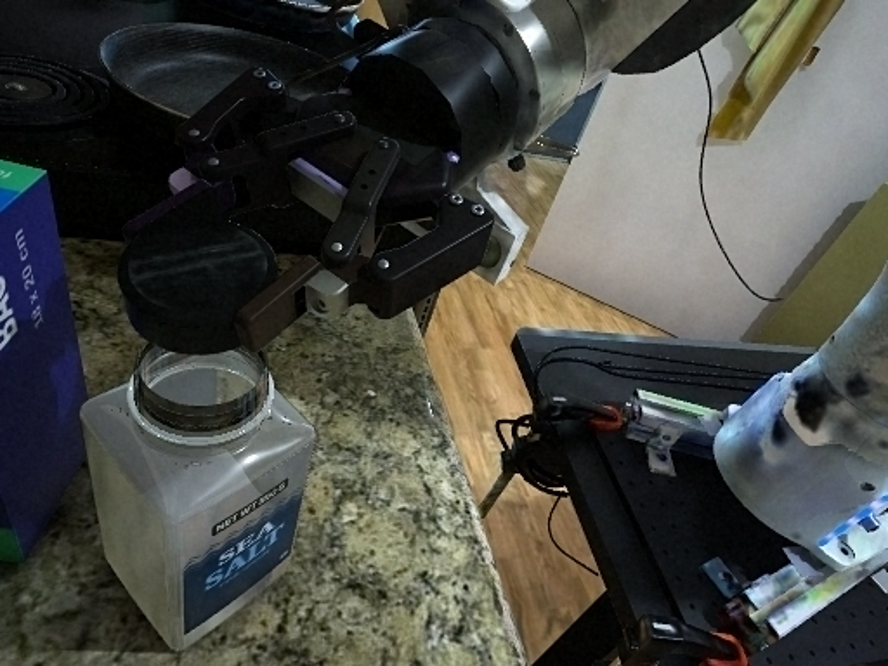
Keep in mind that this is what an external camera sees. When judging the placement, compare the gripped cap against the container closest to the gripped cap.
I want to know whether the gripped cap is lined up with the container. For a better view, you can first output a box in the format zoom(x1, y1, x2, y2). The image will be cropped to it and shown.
zoom(80, 210, 350, 480)
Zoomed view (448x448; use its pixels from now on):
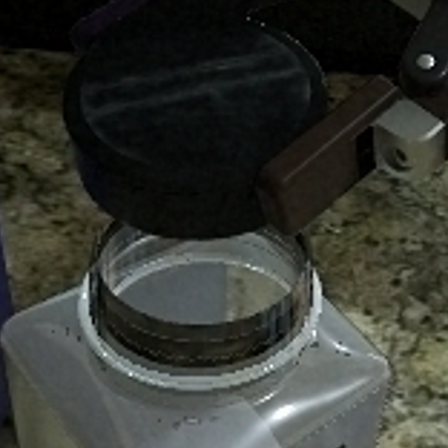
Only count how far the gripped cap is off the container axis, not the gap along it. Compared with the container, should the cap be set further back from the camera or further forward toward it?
Further forward
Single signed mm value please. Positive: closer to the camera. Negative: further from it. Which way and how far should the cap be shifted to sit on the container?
13.9
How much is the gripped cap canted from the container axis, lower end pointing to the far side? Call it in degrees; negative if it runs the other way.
8
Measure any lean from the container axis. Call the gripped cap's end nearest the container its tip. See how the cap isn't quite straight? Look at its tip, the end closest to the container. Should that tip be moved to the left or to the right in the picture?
Left
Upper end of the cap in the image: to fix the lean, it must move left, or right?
right
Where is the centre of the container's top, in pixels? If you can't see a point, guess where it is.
(206, 250)
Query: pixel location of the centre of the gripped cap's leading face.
(208, 149)
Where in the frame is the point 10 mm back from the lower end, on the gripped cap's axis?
(203, 120)
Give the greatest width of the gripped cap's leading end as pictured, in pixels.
251
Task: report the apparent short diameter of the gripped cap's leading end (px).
172
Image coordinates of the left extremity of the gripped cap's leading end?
(78, 153)
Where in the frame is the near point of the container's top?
(204, 330)
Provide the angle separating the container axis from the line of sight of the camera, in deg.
45
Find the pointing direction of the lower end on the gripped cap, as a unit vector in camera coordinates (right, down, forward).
[-0.21, 0.63, 0.75]
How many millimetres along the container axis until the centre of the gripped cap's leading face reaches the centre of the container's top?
19.6 mm
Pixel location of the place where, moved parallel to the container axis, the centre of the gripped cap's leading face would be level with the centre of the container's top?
(207, 210)
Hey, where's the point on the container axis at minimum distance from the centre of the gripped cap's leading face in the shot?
(207, 189)
